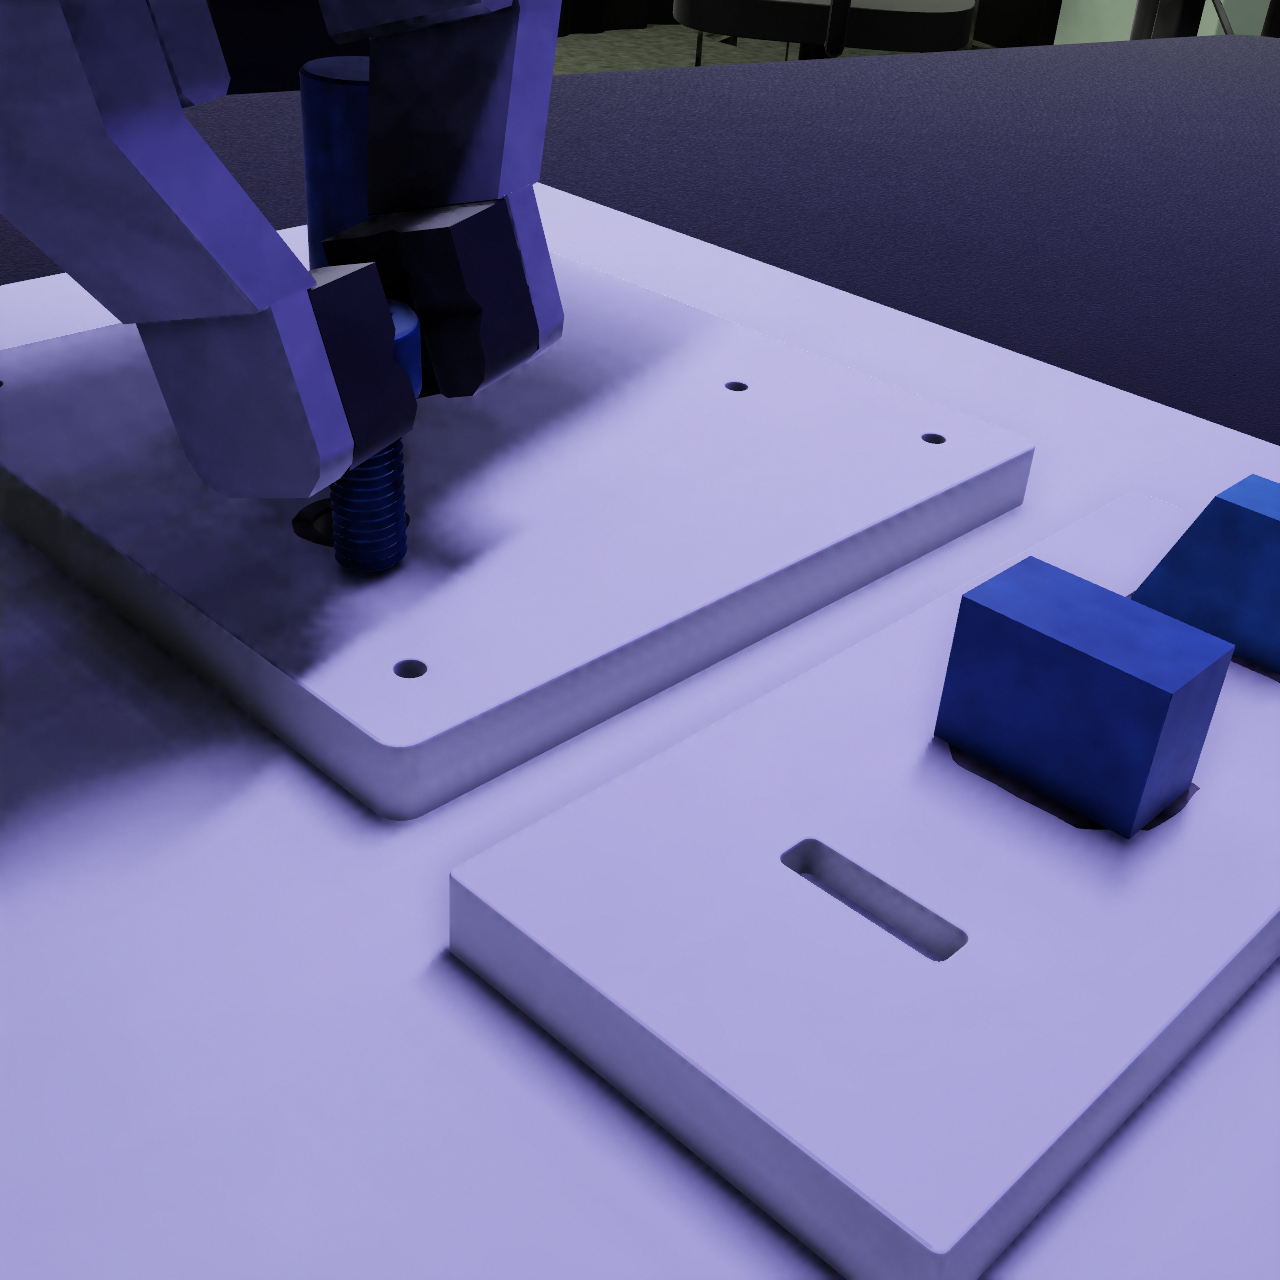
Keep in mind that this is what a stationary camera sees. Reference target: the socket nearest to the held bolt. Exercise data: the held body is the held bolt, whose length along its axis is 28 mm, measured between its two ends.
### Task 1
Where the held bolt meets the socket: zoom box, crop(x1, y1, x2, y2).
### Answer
crop(220, 390, 510, 680)
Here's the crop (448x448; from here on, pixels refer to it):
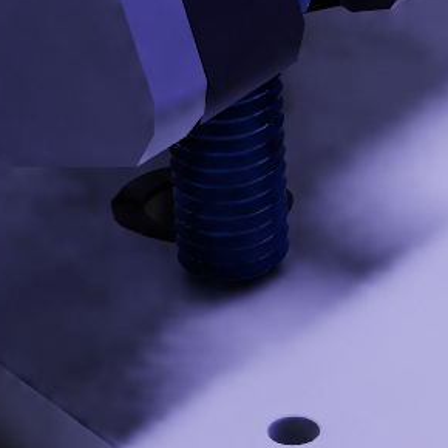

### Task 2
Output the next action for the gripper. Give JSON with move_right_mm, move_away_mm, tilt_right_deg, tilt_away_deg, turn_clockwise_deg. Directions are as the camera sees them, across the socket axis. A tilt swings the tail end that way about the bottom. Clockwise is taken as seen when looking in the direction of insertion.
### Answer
{"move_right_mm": -2.1, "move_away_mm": 9.3, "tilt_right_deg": 1, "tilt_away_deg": 3, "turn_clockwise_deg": 0}

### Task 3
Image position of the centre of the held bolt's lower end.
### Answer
[233, 253]

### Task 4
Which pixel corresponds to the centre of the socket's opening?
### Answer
[202, 202]

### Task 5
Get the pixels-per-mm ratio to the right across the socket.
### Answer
13.5

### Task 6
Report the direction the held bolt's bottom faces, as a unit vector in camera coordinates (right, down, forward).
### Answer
[-0.05, 0.81, 0.58]

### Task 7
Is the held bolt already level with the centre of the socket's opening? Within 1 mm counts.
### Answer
yes

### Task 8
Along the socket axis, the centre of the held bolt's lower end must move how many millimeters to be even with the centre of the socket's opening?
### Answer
0.6 mm

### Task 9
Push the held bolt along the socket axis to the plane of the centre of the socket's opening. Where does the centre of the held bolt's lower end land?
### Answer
[234, 261]
